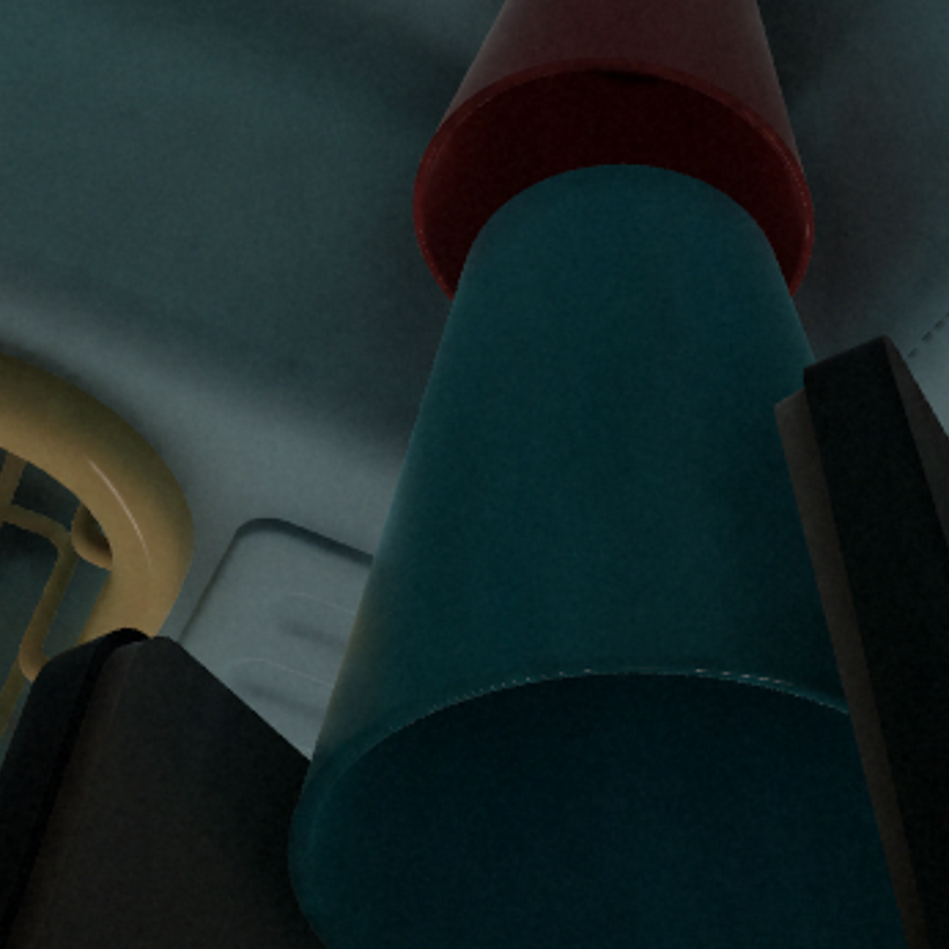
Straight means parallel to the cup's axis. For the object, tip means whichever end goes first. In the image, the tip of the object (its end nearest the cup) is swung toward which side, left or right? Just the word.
left
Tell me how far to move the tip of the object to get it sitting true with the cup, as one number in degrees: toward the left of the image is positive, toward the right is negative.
-5°
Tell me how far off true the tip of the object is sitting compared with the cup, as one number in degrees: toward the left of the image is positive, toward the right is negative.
5°
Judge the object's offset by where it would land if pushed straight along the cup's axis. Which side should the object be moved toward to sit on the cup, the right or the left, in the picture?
left
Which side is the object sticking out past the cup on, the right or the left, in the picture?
right
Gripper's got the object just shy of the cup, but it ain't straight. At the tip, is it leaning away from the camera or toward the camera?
Away
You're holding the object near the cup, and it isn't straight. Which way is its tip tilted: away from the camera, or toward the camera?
away
